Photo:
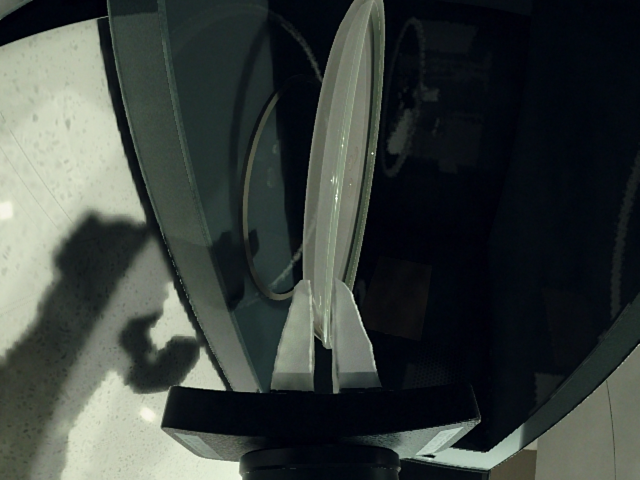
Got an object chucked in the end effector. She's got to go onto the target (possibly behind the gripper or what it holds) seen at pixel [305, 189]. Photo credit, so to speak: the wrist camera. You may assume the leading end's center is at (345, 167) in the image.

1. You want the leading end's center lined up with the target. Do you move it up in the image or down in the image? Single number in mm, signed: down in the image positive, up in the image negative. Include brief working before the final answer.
Leading end at (345, 167), target at (305, 189)
Gap along the axis ≈ 28.8 mm
Pushed straight on, it lands at (312, 164)
Its miss has a component of 25.8 px up in the image
Scale that way ≈ 1.19 px/mm
Offset = 25.8 / 1.19 = 21.7 mm
Answer: +21.7

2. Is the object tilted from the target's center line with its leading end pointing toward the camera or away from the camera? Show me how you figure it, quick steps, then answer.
If it were straight, the object would be seen about 75° from end-on
It's seen about 83° from end-on
Its tail end leans 83 - 75 = 8° away from the camera, so its leading end points toward the camera
Answer: Toward

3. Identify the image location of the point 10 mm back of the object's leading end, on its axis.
(357, 169)

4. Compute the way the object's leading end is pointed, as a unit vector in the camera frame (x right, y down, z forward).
[-0.97, -0.16, 0.17]

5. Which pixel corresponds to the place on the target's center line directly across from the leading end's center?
(338, 193)
